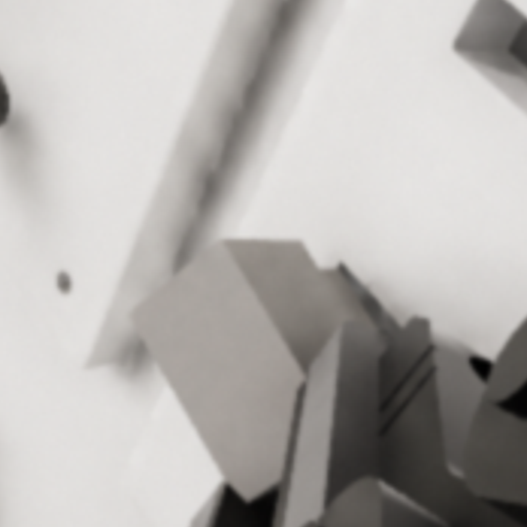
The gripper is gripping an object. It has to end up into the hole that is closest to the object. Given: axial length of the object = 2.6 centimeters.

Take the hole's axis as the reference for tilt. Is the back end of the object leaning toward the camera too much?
Yes

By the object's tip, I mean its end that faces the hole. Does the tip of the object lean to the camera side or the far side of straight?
It leans to the far side, by 20°.
